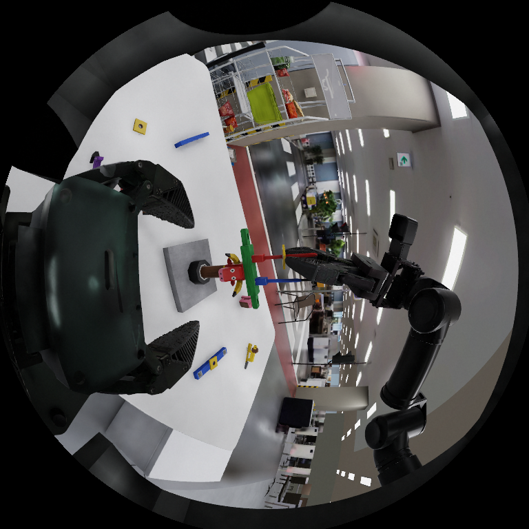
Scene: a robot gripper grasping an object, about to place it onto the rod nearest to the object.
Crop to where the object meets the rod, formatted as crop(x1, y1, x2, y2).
crop(220, 200, 320, 300)
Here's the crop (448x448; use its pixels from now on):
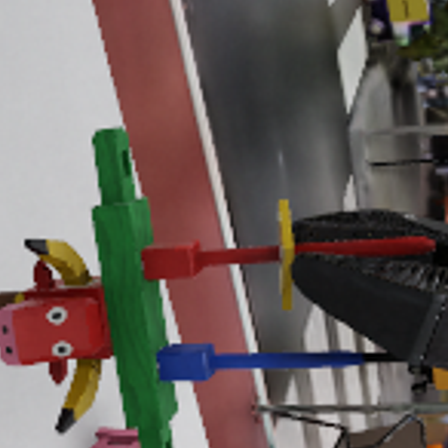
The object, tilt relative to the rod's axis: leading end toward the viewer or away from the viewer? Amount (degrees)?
18 degrees toward
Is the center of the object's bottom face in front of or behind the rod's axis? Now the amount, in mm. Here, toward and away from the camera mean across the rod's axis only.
Hard to tell from this view: probably between 5 mm in front and 9 mm behind. A closer look or another angle would help.
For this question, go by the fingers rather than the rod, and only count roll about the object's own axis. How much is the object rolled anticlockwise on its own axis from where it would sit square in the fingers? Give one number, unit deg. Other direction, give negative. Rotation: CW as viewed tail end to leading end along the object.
19
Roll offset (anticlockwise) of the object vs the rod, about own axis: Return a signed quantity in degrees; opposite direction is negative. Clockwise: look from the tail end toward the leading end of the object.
27
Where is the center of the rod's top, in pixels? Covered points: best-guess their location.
(197, 259)
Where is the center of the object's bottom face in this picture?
(280, 255)
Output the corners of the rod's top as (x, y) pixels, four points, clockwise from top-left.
(189, 246), (200, 239), (204, 271), (194, 279)
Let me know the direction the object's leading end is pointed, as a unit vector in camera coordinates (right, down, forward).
[-1.00, 0.03, 0.04]
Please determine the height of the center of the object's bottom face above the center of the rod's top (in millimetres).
32
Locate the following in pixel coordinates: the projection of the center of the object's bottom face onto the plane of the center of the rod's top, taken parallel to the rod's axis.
(195, 260)
